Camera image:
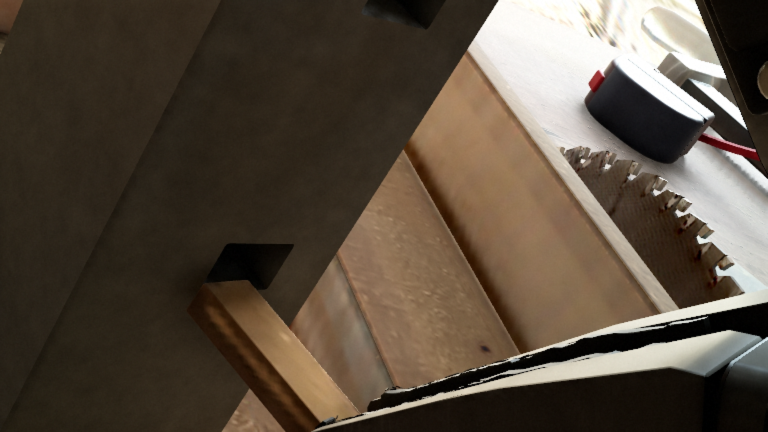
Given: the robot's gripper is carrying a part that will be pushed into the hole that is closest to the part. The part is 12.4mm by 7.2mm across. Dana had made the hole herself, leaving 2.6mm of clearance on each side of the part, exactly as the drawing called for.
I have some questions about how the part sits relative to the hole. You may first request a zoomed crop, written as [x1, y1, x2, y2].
[90, 92, 430, 432]
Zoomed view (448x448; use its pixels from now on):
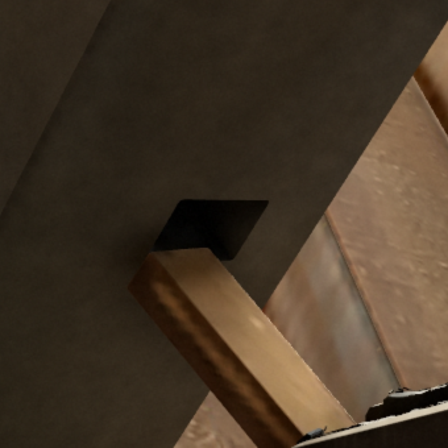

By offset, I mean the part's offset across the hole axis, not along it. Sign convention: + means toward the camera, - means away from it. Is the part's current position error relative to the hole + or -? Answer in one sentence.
The error is +.

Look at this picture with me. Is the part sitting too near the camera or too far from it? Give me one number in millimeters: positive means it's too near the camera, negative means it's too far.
+3.1 mm

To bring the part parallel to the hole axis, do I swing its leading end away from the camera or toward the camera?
Away

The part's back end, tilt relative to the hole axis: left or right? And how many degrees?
5° right

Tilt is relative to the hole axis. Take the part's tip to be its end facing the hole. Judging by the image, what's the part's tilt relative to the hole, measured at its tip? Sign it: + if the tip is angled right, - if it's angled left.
-5°

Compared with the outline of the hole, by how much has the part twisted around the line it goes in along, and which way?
Clockwise, 3°.

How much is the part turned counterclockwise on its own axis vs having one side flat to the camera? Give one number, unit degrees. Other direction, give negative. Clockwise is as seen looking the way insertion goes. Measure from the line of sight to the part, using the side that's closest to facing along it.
35
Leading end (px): (165, 264)
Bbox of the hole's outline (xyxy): [142, 199, 270, 263]
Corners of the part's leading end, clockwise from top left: (148, 251), (205, 242), (181, 277), (124, 287)
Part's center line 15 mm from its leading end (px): (227, 338)
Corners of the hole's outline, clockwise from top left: (179, 199), (270, 200), (233, 260), (142, 263)
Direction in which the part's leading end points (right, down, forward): [-0.64, -0.67, 0.38]
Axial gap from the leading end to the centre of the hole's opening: 2.7 mm
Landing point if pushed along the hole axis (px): (156, 251)
